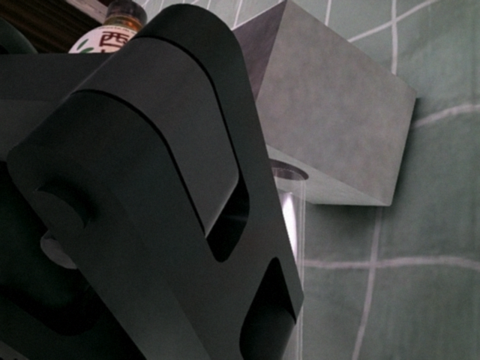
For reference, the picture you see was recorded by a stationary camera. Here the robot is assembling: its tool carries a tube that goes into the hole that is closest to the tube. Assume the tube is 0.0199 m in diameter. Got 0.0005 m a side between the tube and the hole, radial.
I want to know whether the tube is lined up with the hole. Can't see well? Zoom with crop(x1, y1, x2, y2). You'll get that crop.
crop(220, 110, 330, 220)
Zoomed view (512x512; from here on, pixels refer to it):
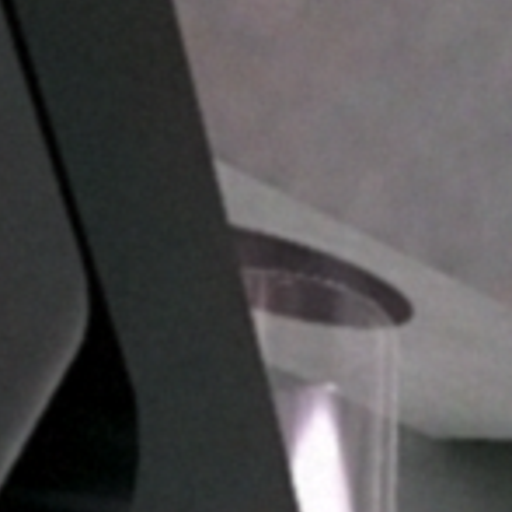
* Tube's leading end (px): (251, 330)
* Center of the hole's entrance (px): (265, 275)
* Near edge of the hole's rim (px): (276, 236)
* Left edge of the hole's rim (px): (119, 233)
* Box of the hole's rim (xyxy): [121, 217, 414, 328]
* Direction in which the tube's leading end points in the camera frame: [0.08, -0.91, 0.41]
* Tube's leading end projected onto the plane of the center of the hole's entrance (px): (266, 277)
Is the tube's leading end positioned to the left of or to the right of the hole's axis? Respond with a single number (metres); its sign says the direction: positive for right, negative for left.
0.000
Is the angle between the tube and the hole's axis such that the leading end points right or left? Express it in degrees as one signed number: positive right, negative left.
-11.9
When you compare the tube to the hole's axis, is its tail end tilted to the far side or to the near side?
Near side
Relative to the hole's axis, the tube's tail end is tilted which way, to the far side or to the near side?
Near side
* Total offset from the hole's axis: 0.001 m
